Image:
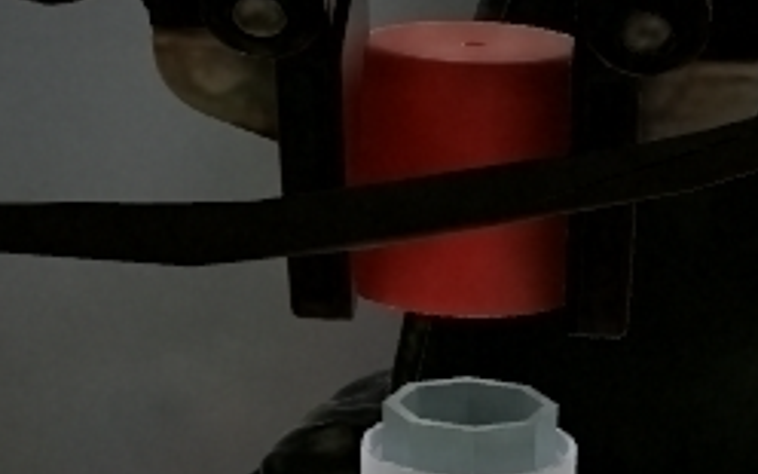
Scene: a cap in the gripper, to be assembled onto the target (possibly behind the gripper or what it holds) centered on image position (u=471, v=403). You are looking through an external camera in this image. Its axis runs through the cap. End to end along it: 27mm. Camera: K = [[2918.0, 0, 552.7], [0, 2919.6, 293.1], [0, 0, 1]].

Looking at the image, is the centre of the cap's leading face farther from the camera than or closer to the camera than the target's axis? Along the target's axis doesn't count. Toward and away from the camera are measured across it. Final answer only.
Farther
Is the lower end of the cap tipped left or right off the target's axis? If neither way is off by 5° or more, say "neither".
neither
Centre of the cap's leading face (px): [465, 282]
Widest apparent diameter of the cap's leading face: 244 px
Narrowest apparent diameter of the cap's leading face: 67 px
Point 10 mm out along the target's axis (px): [474, 314]
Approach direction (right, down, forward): [-0.04, 0.96, 0.27]
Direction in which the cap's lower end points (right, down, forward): [-0.04, 0.96, 0.28]
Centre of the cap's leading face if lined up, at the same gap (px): [475, 289]
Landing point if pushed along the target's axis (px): [461, 396]
